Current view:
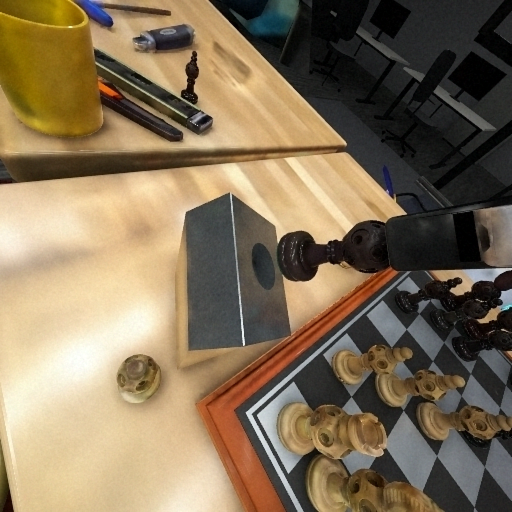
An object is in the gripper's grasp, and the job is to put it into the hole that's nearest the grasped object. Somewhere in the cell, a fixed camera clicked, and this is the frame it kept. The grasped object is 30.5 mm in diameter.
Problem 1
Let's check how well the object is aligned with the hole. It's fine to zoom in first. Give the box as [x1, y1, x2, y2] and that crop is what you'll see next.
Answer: [210, 170, 390, 350]
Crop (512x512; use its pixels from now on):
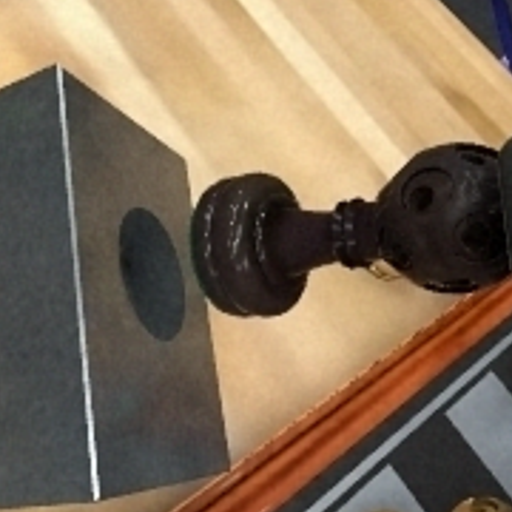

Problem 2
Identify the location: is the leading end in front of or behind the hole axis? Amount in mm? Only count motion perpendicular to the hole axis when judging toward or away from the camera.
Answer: 2 mm behind

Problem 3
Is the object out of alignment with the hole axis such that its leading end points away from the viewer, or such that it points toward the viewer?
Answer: away

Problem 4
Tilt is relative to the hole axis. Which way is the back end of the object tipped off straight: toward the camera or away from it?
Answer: The back end is tipped toward the camera.

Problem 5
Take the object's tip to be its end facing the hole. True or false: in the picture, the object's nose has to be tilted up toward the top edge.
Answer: False

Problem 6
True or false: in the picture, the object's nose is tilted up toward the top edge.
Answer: True

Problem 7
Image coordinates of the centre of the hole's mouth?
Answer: (154, 273)

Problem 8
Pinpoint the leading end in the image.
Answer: (231, 248)

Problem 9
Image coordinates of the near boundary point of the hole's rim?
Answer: (122, 281)

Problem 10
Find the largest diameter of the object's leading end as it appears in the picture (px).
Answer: 138

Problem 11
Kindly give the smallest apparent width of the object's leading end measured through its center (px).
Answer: 81

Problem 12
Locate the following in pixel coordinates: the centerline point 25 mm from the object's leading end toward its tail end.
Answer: (339, 234)

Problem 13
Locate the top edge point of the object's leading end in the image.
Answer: (219, 178)

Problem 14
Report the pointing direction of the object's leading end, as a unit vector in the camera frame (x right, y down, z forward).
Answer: [-0.71, 0.10, 0.70]

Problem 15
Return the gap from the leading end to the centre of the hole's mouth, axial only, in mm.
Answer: 19

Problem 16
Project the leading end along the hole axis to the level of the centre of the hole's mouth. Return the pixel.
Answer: (156, 267)
